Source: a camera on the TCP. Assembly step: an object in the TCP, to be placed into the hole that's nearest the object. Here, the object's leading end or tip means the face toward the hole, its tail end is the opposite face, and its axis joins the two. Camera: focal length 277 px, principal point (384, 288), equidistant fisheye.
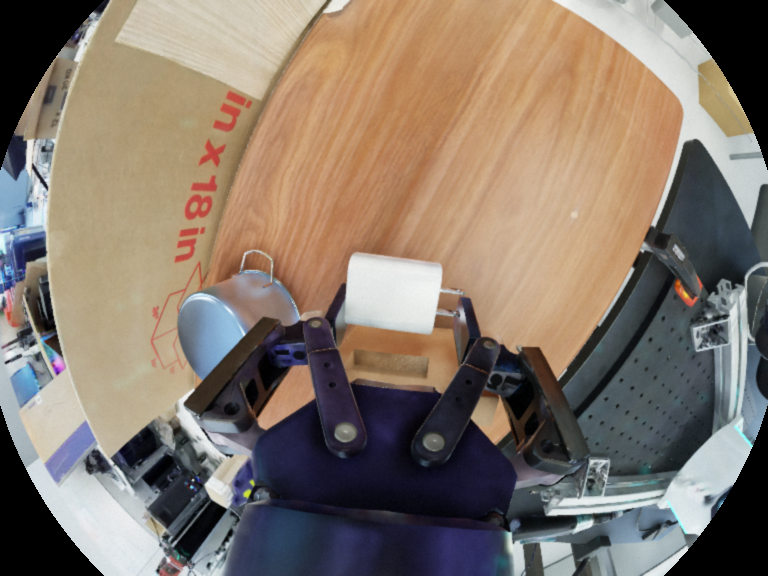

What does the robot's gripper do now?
Swing the object's tail end 5.2° to the left, pivoting on its leading end. Turn it 6.1° clockwise, as seen from its tail end. Move the object 2.0 mm nearer to the camera. Then push it straight in.
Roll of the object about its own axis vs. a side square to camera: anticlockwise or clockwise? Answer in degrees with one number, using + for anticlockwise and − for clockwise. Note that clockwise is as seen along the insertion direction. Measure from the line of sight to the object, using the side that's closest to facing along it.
-1.0
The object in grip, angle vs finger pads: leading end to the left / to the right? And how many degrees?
1.3° left
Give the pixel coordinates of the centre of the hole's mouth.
(387, 363)
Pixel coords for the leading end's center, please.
(388, 325)
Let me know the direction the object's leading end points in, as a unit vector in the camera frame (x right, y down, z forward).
[-0.11, 0.96, 0.27]
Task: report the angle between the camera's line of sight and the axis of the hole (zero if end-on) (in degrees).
59.2
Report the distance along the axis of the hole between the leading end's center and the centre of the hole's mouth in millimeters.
23.4 mm
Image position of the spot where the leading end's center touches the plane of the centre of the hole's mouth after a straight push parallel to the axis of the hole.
(387, 361)
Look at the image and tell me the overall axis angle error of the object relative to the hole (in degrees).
5.2
